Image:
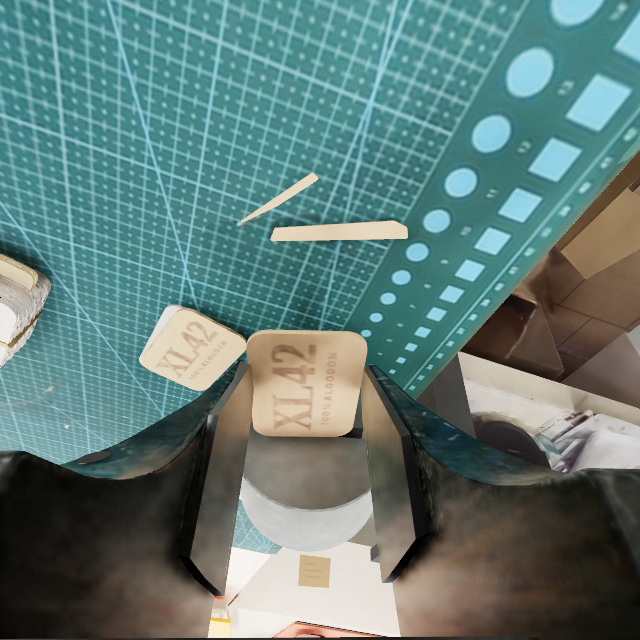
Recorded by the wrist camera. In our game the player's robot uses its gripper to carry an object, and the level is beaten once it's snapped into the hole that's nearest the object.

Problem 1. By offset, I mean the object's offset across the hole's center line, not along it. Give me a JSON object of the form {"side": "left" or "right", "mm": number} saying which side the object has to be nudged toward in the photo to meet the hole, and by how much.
{"side": "right", "mm": 4}
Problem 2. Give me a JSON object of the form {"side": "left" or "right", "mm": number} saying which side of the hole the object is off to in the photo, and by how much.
{"side": "left", "mm": 4}
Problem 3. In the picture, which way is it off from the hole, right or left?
left
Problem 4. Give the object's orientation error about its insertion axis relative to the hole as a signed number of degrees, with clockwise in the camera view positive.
-5.4°
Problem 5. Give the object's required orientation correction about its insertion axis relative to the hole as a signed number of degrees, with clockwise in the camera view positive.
5.4°
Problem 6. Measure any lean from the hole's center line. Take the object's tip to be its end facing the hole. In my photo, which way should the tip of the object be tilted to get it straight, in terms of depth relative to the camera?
Away from the camera
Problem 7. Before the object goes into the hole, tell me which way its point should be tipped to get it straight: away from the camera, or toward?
Away
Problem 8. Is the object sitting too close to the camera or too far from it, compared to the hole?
Too close
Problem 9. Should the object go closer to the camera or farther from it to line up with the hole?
Farther
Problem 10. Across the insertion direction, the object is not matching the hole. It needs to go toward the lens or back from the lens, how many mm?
Back from the lens, 4 mm.
